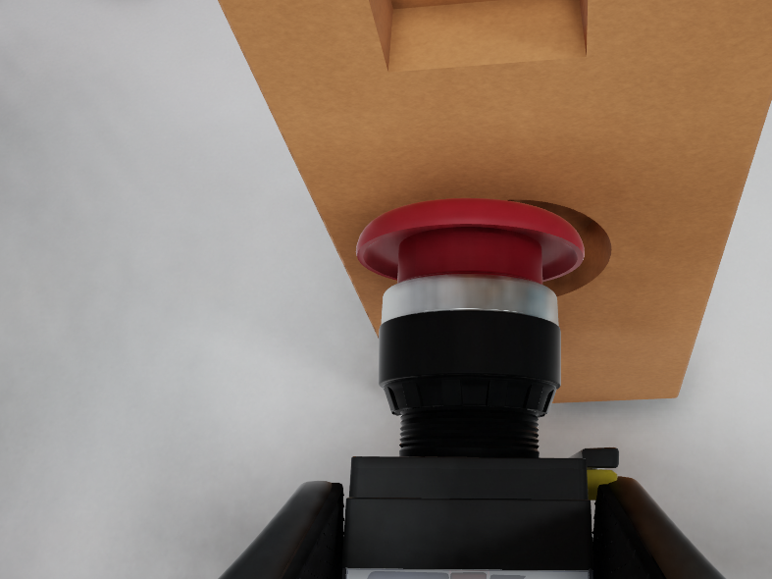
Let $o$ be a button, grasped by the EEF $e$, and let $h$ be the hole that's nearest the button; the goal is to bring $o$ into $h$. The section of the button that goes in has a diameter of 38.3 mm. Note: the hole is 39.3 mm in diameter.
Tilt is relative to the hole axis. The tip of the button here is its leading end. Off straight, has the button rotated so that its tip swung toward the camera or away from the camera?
Toward the camera
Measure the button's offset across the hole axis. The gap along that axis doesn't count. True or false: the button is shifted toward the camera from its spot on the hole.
True
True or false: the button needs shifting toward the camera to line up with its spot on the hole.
False
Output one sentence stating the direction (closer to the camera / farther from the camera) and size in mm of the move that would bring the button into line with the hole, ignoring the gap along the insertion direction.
Move it 19.5 mm farther from the camera.
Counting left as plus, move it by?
-7.1 mm
